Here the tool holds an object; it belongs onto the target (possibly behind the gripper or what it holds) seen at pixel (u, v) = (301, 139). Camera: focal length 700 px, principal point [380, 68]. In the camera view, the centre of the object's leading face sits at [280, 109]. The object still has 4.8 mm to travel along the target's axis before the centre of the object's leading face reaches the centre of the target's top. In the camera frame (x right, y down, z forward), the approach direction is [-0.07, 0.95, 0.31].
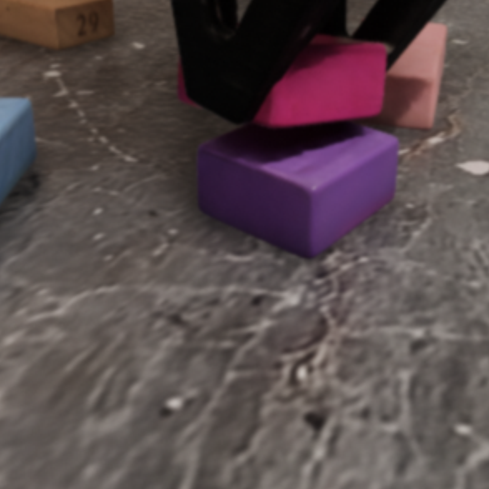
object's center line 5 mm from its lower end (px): [281, 85]
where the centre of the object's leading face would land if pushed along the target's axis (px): [279, 131]
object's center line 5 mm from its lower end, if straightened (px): [280, 86]

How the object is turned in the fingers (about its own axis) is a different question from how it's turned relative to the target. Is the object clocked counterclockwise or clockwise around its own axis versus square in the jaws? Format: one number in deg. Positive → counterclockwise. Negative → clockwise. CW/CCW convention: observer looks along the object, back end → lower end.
-11

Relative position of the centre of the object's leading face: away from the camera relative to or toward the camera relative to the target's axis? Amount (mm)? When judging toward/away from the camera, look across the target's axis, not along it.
away, 4 mm

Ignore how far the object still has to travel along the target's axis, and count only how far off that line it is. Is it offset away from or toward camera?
Away

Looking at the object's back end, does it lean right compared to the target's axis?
yes

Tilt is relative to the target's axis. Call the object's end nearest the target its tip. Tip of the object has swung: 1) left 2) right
1

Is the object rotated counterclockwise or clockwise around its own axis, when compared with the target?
clockwise

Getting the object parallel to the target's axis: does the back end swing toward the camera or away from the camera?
toward
